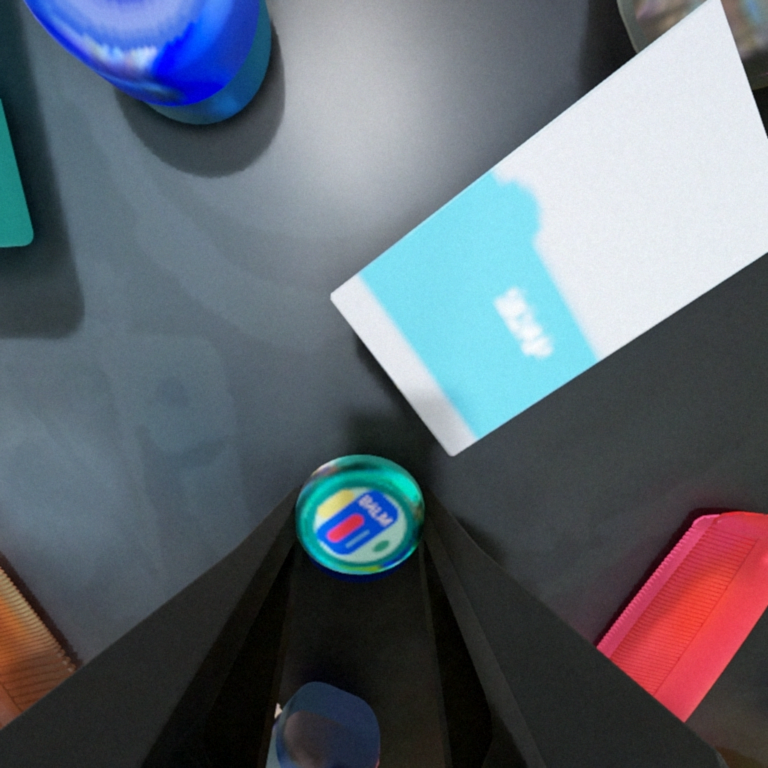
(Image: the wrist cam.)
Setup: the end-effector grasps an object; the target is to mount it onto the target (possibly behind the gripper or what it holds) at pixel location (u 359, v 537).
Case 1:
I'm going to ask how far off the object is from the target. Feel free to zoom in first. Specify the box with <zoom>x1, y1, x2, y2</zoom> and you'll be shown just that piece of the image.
<zoom>210, 310, 500, 600</zoom>
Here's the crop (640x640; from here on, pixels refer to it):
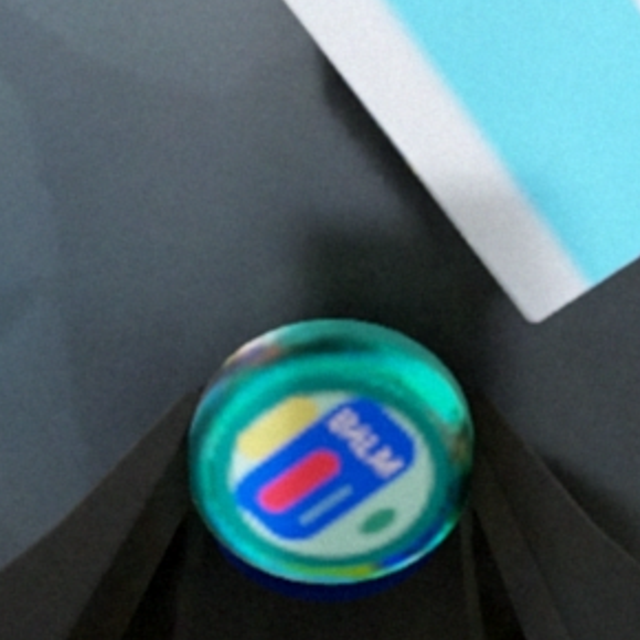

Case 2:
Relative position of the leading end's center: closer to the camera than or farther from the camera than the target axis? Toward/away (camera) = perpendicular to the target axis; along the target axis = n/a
closer

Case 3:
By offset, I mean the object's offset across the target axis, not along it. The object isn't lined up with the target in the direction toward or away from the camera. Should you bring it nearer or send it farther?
Farther

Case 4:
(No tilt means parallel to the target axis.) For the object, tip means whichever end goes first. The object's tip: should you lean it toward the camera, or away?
away

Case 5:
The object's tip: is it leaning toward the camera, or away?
toward

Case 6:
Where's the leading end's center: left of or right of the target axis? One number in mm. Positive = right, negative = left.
0.1

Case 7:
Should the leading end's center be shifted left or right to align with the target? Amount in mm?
0.1 mm left

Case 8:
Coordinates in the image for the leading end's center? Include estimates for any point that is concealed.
(333, 441)

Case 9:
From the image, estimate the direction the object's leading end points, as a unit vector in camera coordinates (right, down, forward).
[-0.04, -0.33, 0.94]

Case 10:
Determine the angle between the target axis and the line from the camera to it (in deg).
40

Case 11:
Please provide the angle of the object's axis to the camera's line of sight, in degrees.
39

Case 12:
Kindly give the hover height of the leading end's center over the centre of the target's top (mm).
3.6

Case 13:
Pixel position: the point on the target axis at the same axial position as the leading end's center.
(328, 521)

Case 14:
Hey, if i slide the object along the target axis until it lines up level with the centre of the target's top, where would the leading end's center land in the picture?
(334, 425)
